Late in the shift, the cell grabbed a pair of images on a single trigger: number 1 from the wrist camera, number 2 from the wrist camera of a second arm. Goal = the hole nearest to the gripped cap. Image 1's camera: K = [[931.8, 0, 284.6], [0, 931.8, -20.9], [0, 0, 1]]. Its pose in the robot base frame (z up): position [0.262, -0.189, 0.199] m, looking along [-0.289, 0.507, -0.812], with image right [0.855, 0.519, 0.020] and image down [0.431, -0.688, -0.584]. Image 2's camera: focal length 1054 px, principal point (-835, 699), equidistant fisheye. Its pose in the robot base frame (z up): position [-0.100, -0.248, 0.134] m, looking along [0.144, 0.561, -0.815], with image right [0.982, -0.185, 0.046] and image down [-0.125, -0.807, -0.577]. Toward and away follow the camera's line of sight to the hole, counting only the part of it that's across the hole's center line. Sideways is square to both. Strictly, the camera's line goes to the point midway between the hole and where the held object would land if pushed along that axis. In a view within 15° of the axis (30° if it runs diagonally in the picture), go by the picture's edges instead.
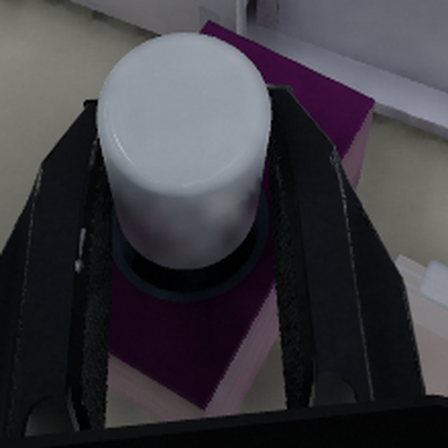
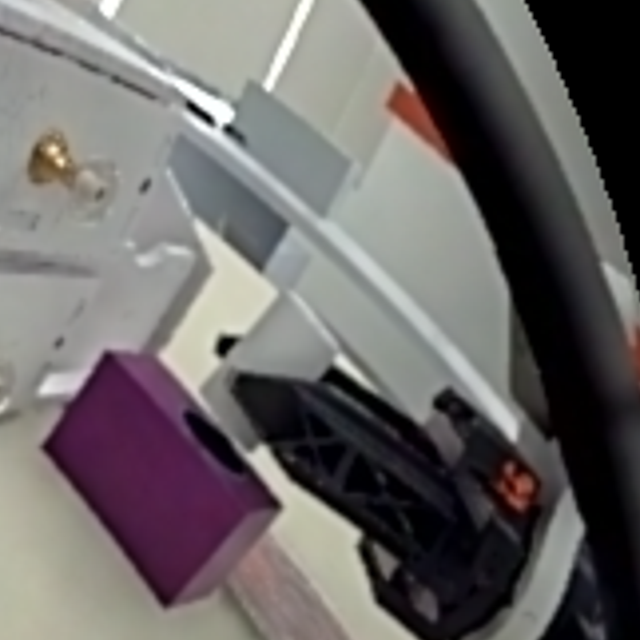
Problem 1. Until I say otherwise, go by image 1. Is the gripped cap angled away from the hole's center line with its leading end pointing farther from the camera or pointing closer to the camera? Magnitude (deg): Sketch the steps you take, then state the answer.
Leading end at (187, 197)
30 mm back along its center line: (185, 138)
If it were straight, that would be at (173, 116)
The difference has a component of 23.4 px closer to the camera
At about 6.27 px/mm, that's 23.4 / 6.27 = 3.7 mm
Its top leans asin(3.7 / 30) = 7° that way, so its leading end points farther from the camera
=> 7° farther
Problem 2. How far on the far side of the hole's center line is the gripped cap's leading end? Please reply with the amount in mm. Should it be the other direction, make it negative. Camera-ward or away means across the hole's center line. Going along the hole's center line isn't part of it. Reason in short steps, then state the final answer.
Image 1: leading end at (187, 197), hole at (188, 220)
Image 2: leading end at (225, 421), hole at (214, 442)
Let g be the gap along the axis, d the offset away from image 1's camera, and s the offset to the right in image 1
s ≈ 0.4 mm
In image 1 it looks 3.6 mm out along the axis: 0.37 g + 0.93 d = 3.6
In image 2 it looks 7.2 mm out along the axis: 0.96 g - 0.12 d + 0.24 s = 7.2
Solving: g = 7.5 mm, d = 0.9 mm
=> 0.9
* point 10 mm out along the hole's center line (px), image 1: (184, 197)
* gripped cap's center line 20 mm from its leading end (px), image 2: (267, 373)
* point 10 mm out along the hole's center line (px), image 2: (232, 417)
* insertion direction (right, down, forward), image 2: [-0.05, 0.58, 0.82]
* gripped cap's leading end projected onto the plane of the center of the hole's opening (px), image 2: (211, 440)
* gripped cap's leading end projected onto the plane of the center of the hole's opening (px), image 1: (190, 214)
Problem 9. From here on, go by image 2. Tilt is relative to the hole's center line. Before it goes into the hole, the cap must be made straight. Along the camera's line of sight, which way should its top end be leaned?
Toward the camera
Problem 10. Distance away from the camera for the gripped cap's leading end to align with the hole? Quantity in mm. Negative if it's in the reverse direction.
0.0
